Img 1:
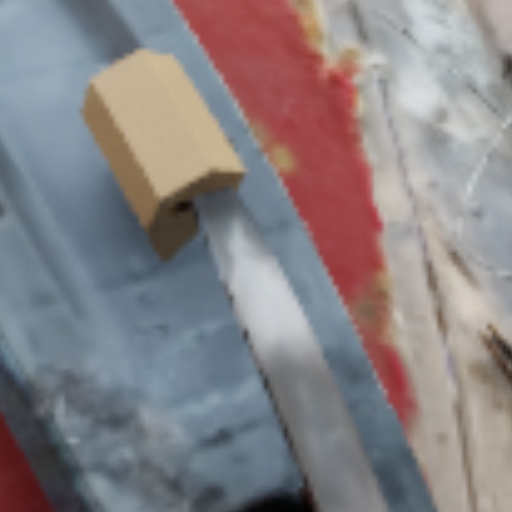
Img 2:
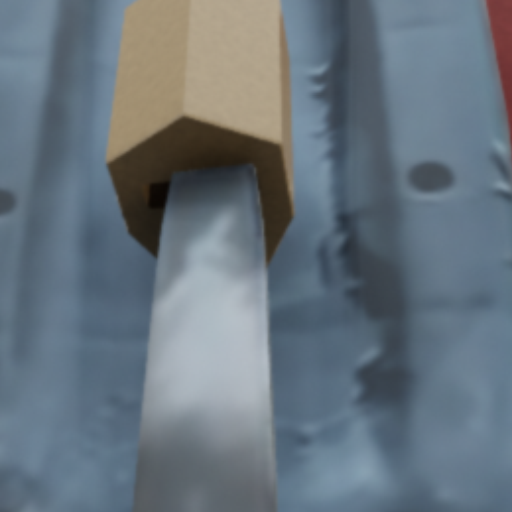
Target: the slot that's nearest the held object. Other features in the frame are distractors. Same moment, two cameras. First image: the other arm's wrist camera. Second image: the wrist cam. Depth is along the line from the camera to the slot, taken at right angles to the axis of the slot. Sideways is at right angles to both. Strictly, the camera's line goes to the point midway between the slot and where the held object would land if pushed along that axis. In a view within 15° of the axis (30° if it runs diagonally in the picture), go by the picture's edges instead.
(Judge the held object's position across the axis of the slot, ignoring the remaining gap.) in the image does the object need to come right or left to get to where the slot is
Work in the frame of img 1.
left
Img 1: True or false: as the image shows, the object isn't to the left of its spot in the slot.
True
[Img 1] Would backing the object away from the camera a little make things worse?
No
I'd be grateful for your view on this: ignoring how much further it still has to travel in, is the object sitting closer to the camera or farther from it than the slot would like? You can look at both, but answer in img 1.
closer
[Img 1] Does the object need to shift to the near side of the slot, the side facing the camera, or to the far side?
far
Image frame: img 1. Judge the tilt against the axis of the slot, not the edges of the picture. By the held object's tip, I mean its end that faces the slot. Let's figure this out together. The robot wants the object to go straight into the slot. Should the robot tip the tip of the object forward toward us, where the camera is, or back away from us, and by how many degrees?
Back away from us, 4.1 degrees.
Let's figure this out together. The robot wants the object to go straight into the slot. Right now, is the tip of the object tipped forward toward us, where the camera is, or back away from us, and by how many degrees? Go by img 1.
Forward toward us, 4.1 degrees.
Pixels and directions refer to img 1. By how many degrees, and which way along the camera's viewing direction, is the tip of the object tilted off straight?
4.1° toward the camera
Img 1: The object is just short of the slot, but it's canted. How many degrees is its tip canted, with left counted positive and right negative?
-3.4°
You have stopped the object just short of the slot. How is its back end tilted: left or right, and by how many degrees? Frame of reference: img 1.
Left, 3.4°
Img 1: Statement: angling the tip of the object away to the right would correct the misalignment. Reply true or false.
false
